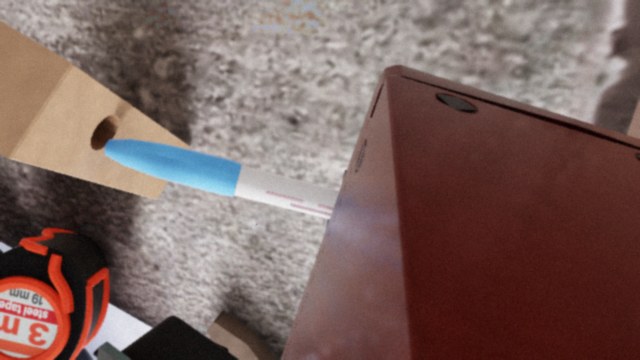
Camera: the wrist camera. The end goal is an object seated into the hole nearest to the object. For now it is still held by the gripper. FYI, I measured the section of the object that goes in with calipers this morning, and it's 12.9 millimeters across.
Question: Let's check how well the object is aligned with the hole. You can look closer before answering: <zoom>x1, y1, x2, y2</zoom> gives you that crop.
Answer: <zoom>50, 80, 260, 290</zoom>
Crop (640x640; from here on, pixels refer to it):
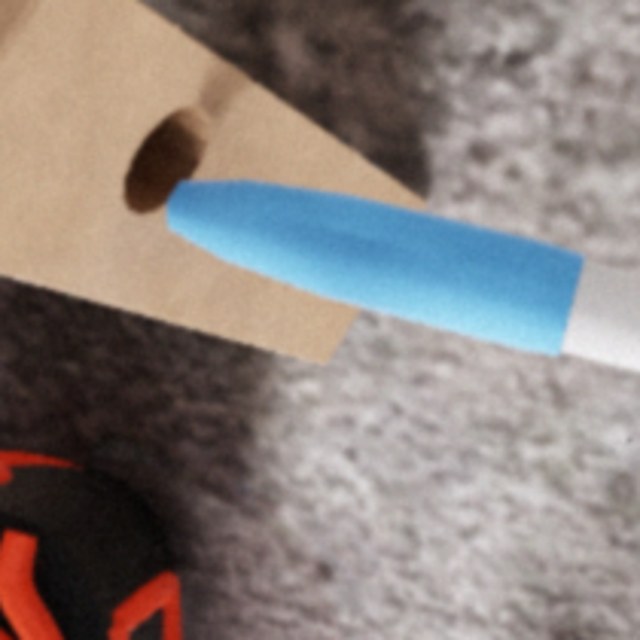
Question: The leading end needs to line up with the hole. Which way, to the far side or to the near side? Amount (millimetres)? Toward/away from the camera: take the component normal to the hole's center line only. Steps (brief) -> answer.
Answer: Leading end at (166, 202), hole at (168, 159)
Gap along the axis ≈ 1.7 mm
Pushed straight in, it lands at (154, 195)
Its miss has a component of 8.8 px to the far side
Scale that way ≈ 4.16 px/mm
Offset = 8.8 / 4.16 = 2.1 mm
=> near side, 2.1 mm
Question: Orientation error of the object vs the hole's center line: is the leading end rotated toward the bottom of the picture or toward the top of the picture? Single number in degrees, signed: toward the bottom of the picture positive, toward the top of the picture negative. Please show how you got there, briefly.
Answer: Leading end at (166, 202)
50 mm back along its center line: (585, 308)
If it were straight, that would be at (526, 420)
The difference has a component of 127.7 px toward the top of the picture
At about 8.59 px/mm, that's 127.7 / 8.59 = 14.9 mm
Its tail end leans asin(14.9 / 50) = 17° that way, so its leading end points toward the bottom of the picture
=> 17
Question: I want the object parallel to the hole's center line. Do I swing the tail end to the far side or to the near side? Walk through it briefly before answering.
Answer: If it were straight, the object would be seen about 64° from end-on
It's seen about 75° from end-on
Its tail end leans 75 - 64 = 11° to the far side, so its leading end points to the near side
=> near side
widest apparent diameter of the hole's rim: 125 px
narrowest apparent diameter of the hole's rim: 60 px
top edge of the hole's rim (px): (203, 107)
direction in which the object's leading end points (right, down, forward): [-0.96, -0.25, -0.12]
